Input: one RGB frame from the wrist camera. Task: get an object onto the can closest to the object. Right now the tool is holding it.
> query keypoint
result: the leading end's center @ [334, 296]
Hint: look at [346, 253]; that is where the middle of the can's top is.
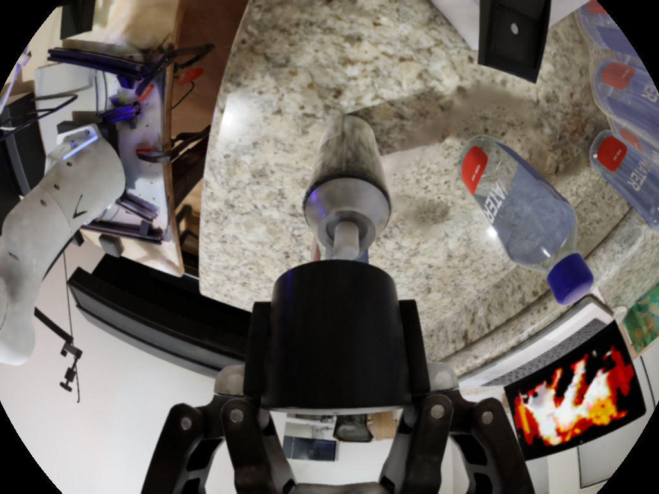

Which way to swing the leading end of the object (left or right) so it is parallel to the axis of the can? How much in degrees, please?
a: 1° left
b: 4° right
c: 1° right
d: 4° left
b
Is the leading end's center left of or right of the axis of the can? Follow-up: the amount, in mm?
Left, 4.2 mm
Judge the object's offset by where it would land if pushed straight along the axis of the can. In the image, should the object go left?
No
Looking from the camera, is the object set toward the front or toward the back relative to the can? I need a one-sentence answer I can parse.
It is set toward the back.
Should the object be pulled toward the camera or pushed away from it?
pulled
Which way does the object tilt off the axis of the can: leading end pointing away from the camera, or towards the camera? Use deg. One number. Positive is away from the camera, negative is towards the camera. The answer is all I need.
-6
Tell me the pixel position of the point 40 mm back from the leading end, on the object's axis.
[336, 392]
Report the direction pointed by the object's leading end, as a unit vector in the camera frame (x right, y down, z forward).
[-0.01, -0.76, 0.65]
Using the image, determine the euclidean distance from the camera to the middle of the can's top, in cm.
11.7 cm
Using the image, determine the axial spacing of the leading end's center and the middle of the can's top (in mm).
22.2 mm
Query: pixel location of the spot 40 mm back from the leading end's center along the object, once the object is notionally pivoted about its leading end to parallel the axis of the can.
[327, 390]
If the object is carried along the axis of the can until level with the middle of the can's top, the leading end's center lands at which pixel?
[337, 257]
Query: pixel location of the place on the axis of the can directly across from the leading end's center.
[344, 292]
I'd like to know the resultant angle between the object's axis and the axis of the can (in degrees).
7°
